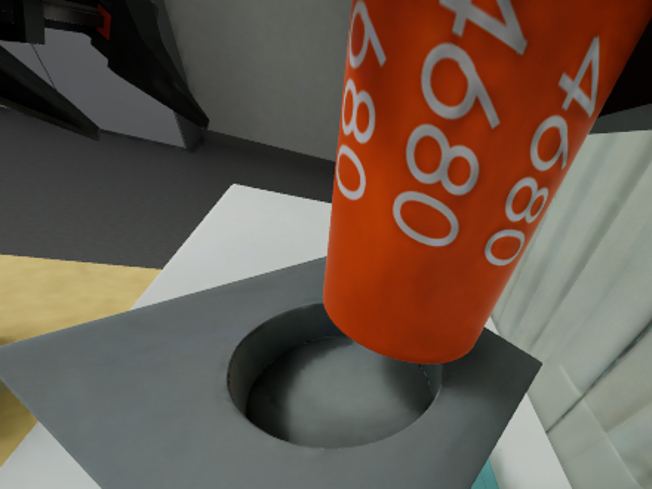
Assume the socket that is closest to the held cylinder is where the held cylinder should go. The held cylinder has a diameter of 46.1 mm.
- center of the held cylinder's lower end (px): [407, 311]
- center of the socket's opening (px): [350, 359]
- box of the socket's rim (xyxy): [228, 302, 441, 447]
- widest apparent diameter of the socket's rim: 214 px
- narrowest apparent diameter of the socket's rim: 145 px
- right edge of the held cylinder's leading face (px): [474, 328]
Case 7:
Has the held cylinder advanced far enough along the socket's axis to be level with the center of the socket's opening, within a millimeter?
no
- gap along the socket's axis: 7.2 mm
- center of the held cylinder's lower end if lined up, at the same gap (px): [350, 340]
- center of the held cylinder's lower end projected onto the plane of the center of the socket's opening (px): [404, 329]
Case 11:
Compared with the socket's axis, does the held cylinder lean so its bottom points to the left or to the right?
left
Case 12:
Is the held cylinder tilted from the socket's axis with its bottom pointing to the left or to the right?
left
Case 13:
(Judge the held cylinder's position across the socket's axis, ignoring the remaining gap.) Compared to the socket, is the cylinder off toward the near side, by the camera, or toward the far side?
Toward the far side, 15.2 mm.
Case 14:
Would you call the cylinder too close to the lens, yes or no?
No
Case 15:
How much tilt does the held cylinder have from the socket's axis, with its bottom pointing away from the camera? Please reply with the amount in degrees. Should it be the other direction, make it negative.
-4
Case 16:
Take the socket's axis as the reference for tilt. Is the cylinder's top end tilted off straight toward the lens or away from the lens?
Away from the lens, 4 degrees.
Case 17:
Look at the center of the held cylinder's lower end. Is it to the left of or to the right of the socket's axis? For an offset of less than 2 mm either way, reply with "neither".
right
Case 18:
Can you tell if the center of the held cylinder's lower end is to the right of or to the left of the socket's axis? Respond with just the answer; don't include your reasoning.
right
